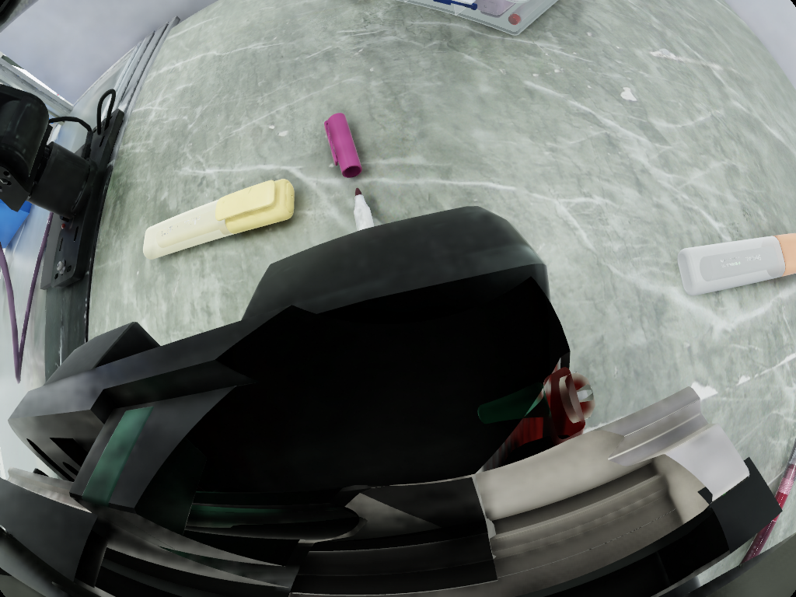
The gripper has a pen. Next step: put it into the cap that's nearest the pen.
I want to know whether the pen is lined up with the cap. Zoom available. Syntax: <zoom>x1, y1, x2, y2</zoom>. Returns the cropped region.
<zoom>290, 130, 410, 250</zoom>
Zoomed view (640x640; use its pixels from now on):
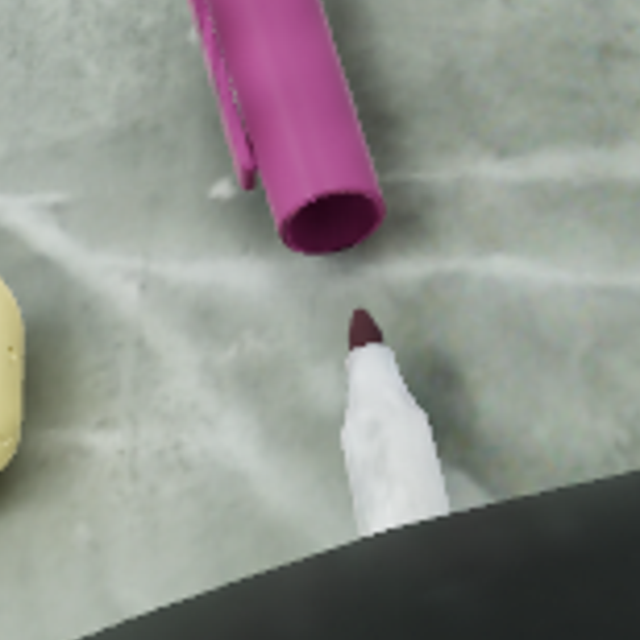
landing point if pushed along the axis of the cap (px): [326, 205]
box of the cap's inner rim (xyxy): [287, 192, 378, 251]
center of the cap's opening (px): [333, 222]
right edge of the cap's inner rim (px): [378, 208]
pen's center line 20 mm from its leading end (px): [397, 487]
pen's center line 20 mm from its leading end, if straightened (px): [415, 488]
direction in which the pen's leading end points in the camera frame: [-0.22, -0.93, 0.28]
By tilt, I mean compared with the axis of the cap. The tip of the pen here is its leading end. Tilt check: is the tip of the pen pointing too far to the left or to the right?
right
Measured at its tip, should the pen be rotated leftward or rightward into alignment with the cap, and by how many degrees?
Leftward, 4.4°
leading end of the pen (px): [359, 309]
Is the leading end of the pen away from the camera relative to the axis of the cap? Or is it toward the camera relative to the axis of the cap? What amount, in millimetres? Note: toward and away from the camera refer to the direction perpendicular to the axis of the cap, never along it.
toward, 3 mm
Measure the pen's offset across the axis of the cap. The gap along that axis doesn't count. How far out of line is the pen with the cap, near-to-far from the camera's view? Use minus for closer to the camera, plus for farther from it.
-3 mm
